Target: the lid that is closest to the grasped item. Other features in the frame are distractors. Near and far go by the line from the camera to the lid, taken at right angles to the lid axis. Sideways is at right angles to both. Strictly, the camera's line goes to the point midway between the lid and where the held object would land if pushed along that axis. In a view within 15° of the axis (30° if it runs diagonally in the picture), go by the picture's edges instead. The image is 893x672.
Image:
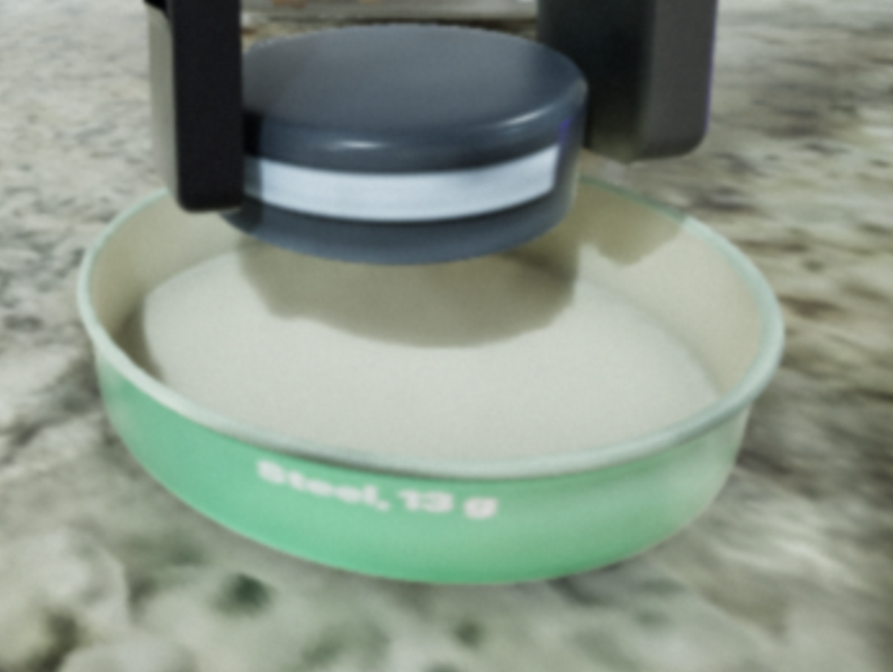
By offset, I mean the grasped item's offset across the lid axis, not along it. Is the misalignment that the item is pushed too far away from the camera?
Yes

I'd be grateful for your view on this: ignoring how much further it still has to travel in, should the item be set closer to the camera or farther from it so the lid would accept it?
closer

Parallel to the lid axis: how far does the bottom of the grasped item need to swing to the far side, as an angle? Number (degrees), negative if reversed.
-1

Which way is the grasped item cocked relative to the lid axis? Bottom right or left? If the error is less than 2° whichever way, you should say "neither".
neither
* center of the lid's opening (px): (381, 259)
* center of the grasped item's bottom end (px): (375, 183)
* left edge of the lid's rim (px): (98, 246)
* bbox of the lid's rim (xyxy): [90, 150, 763, 452]
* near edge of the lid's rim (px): (376, 450)
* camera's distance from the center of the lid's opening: 11.9 cm
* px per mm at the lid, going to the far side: 4.0
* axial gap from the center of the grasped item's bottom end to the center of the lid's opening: 8 mm
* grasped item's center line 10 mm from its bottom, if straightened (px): (378, 105)
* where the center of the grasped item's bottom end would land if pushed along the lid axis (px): (373, 245)
